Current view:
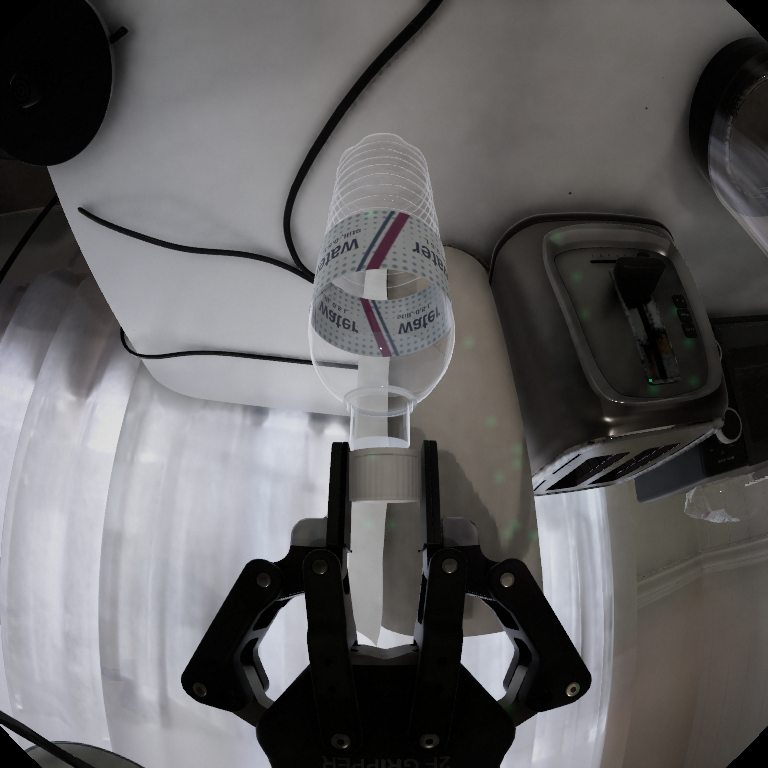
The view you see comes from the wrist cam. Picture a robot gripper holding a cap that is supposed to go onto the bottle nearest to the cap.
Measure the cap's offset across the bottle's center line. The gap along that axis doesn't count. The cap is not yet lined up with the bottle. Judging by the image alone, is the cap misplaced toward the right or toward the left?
Toward the right
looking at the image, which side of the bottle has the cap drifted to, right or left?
right
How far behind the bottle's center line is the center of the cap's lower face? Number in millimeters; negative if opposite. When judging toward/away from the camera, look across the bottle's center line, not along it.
5.1
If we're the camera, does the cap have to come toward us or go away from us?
toward us
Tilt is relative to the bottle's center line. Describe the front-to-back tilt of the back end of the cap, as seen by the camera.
Leaning away from the camera
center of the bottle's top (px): (379, 445)
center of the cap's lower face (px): (384, 454)
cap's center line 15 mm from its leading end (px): (385, 493)
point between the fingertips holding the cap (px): (384, 451)
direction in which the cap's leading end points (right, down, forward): [-0.01, -0.93, 0.37]
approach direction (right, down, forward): [0.00, -0.89, 0.45]
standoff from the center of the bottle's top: 1.8 mm
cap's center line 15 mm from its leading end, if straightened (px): (384, 493)
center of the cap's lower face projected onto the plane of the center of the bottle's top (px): (384, 449)
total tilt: 5°
